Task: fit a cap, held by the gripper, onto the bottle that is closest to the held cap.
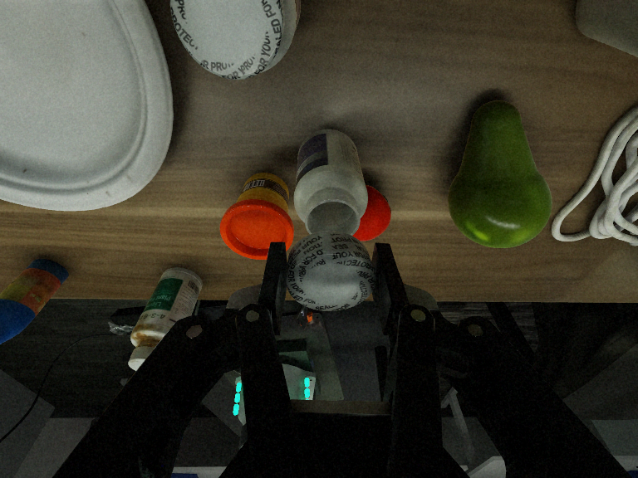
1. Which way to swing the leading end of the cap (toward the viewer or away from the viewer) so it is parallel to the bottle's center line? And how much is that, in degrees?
toward, 1°
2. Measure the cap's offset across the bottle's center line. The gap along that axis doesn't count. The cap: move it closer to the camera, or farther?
Farther
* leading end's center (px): [327, 259]
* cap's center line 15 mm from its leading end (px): [329, 282]
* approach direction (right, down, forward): [-0.01, -0.66, 0.75]
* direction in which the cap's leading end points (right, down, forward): [-0.03, -0.64, 0.76]
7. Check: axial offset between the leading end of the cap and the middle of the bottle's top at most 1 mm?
no
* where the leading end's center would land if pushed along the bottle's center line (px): [326, 220]
